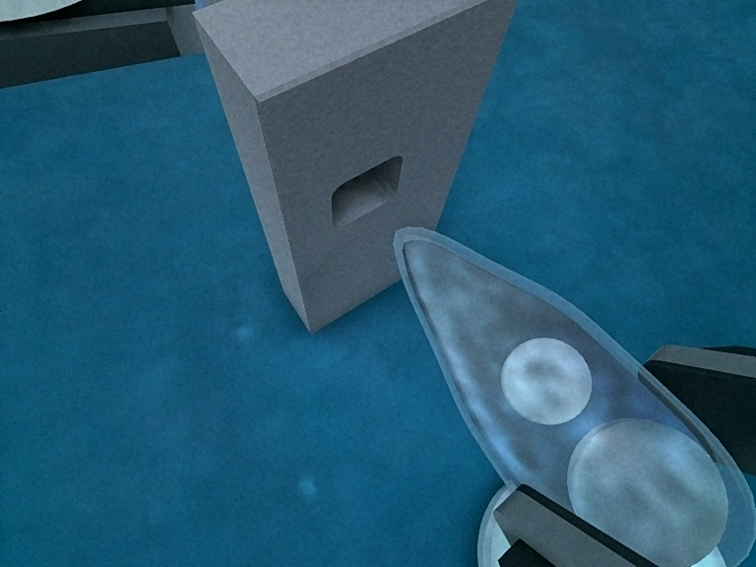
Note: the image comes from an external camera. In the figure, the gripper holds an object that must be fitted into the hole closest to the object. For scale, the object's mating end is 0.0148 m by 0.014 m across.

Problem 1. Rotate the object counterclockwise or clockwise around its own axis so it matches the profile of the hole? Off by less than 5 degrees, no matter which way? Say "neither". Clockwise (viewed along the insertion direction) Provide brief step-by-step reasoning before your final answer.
Across its leading end, its midline runs from (392, 242) to (409, 228)
Matched to the hole, that would run from (392, 241) to (409, 230)
So it's rolled about 19° counterclockwise
Answer: Clockwise
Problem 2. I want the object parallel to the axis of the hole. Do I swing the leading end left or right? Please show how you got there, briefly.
Leading end at (400, 235)
50 mm back along its center line: (559, 413)
If it were straight, that would be at (545, 423)
The difference has a component of 17.0 px right
At about 5.07 px/mm, that's 17.0 / 5.07 = 3.4 mm
Its back end leans asin(3.4 / 50) = 4° that way, so its leading end points left
Answer: Right
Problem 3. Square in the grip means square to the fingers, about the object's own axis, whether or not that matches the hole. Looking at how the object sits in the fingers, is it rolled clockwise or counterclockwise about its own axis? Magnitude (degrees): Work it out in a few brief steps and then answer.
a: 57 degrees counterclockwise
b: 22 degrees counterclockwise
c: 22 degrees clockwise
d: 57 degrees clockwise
Across its leading end, its midline runs from (392, 242) to (409, 228)
Square in the fingers, that would run from (392, 241) to (409, 230)
So it's rolled about 22° counterclockwise
Answer: b
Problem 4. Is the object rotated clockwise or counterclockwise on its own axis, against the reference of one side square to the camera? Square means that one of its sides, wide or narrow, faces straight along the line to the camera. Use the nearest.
Clockwise
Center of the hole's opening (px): (366, 193)
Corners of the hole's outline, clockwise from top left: (330, 189), (404, 151), (396, 196), (333, 232)
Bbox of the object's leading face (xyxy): [389, 222, 411, 248]
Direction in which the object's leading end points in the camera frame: [-0.61, -0.73, 0.29]
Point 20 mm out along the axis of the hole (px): (416, 257)
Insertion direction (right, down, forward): [-0.56, -0.78, 0.28]
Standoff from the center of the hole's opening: 13.8 mm
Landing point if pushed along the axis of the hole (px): (367, 192)
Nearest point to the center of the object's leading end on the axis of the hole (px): (400, 236)
